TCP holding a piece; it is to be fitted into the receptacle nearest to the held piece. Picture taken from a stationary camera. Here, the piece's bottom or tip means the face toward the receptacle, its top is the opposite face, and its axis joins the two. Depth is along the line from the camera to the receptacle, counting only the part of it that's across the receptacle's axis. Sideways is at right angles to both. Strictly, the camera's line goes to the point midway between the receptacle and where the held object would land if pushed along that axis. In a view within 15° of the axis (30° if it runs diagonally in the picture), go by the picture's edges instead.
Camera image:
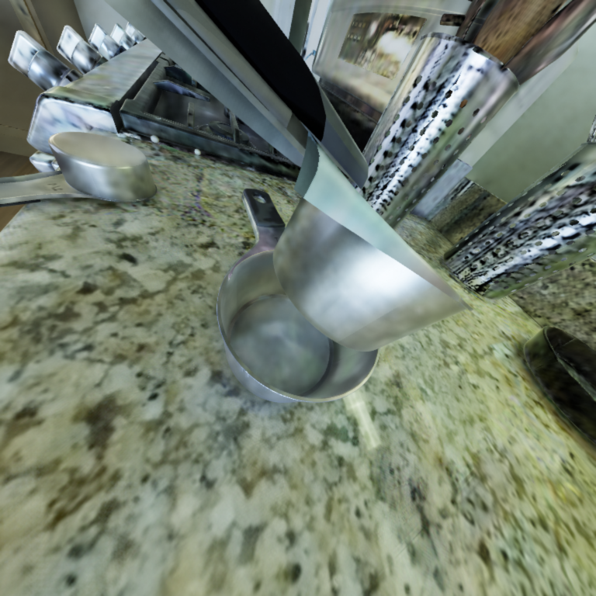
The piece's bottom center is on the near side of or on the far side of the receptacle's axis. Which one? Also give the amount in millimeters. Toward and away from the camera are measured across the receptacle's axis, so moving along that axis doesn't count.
5 mm to the far side

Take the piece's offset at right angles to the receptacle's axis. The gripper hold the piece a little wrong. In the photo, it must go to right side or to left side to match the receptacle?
Left side

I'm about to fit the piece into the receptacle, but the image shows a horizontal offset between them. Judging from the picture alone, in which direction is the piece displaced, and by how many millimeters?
Right, 4 mm.

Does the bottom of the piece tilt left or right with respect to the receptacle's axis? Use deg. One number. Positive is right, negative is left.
-8

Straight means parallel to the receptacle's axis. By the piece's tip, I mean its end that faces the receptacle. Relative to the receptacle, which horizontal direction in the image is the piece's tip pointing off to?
Left

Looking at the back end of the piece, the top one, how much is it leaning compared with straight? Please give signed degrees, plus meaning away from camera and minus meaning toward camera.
+17°

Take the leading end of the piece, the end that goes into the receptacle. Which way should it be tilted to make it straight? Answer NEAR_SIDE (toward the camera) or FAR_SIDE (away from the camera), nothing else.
FAR_SIDE

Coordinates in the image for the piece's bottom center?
(329, 290)

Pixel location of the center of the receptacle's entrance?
(308, 305)

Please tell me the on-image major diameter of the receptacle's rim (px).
170

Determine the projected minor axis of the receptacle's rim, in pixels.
133

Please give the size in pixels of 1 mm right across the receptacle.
1.9

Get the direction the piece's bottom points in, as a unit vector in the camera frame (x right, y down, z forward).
[-0.57, 0.62, 0.54]

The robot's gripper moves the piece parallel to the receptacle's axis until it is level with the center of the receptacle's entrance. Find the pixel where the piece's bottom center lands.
(318, 304)

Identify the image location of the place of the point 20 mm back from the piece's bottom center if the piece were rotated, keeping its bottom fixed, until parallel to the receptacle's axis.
(353, 260)

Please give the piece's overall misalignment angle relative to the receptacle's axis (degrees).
18
